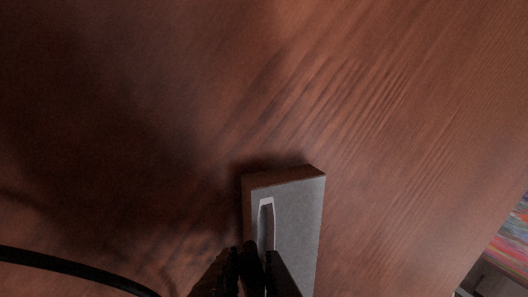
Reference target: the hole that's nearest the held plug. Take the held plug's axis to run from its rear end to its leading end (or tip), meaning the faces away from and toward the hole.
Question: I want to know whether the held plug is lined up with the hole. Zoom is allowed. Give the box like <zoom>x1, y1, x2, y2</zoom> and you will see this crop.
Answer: <zoom>170, 117, 350, 297</zoom>
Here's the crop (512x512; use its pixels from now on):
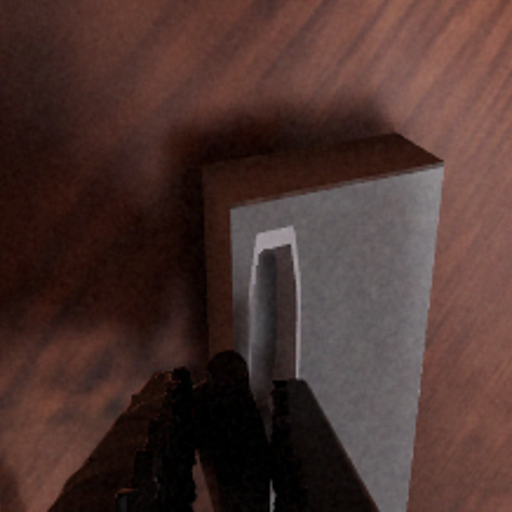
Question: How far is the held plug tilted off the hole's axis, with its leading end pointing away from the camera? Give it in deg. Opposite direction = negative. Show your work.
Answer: Leading end at [215, 405]
10 mm back along its center line: [236, 466]
If it were straight, that would be at [235, 458]
The difference has a component of 9.2 px away from the camera
At about 4.49 px/mm, that's 9.2 / 4.49 = 2.0 mm
Its rear end leans asin(2.0 / 10) = 12° that way, so its leading end points towards the camera
Answer: -12
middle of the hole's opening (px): [274, 353]
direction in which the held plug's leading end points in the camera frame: [-0.38, -0.48, 0.79]
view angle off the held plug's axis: 61 degrees
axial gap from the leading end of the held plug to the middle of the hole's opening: 4.2 mm
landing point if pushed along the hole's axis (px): [208, 386]
